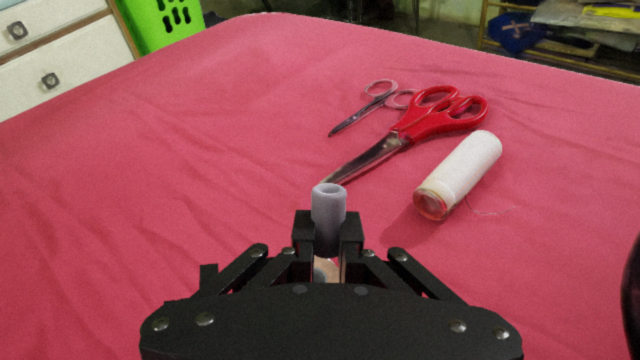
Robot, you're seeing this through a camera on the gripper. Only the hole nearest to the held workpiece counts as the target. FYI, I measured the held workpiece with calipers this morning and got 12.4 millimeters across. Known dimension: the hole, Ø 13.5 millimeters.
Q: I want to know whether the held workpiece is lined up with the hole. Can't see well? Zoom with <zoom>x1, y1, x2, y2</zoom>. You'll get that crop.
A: <zoom>250, 170, 410, 330</zoom>
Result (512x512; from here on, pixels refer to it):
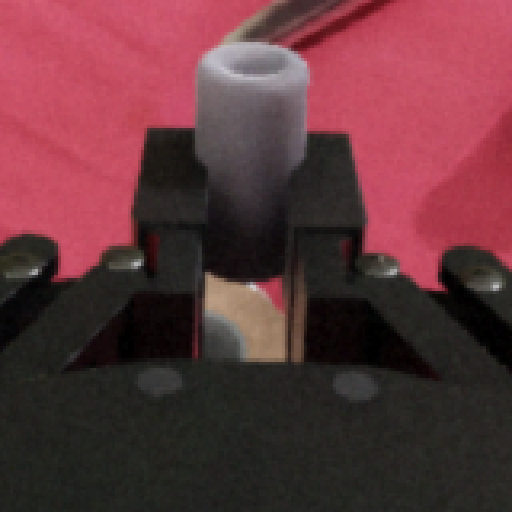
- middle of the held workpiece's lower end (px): (245, 257)
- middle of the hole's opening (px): (187, 357)
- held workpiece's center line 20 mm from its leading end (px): (251, 102)
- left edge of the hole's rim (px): (135, 369)
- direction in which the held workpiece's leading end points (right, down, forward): [-0.03, 0.92, 0.38]
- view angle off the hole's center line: 38.6 deg
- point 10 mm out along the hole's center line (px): (175, 305)
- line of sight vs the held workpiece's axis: 58.6 deg
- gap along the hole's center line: 18.0 mm
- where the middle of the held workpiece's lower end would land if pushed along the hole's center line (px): (263, 353)

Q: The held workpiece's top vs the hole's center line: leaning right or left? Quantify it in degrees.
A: right, 11.9 deg

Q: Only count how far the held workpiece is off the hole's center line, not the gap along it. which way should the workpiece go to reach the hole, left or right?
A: left

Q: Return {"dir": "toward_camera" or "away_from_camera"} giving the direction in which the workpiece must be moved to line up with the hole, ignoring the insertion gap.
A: {"dir": "away_from_camera"}

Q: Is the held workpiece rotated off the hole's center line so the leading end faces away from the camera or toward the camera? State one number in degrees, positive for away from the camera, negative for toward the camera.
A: -15.6

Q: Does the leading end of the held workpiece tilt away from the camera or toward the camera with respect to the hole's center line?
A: toward
